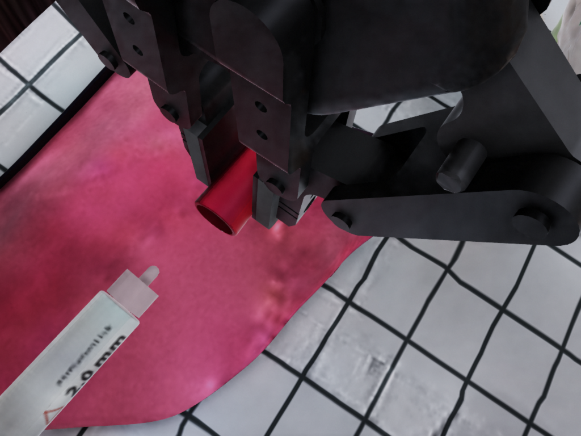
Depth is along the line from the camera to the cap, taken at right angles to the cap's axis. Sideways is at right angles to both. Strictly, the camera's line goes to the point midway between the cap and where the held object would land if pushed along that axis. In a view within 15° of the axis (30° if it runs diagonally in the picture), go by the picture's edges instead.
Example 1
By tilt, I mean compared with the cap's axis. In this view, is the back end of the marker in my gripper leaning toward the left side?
Yes

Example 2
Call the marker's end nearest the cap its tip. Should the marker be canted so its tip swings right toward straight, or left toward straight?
Left

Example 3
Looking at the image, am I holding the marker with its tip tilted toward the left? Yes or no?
No

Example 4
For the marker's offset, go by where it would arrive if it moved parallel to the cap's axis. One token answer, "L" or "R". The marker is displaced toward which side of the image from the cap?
L

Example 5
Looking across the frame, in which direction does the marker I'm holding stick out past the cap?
To the left.

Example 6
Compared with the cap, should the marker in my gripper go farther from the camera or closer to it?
It should go closer to the camera.

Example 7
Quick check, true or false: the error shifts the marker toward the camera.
False
